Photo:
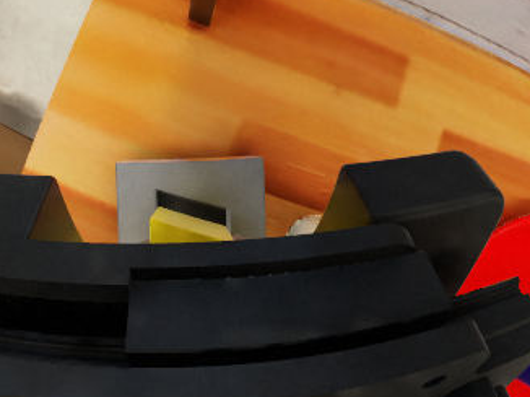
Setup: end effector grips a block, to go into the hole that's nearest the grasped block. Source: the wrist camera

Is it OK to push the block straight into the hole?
Not yet. Tilt the block's tail end 3° toward the bottom of the picture, pivoting on its leading end. Shift the block 5 mm toward the top of the picture. Then push it straight in.
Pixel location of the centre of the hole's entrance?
(193, 249)
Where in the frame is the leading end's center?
(193, 262)
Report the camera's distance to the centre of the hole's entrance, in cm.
18.6 cm
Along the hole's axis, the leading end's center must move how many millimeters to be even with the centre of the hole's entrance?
Can't tell exactly from nearly end-on: roughly 0 to 7 mm. A look from the side would help.
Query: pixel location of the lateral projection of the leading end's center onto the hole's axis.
(193, 250)
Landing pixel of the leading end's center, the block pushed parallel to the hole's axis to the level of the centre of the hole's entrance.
(193, 261)
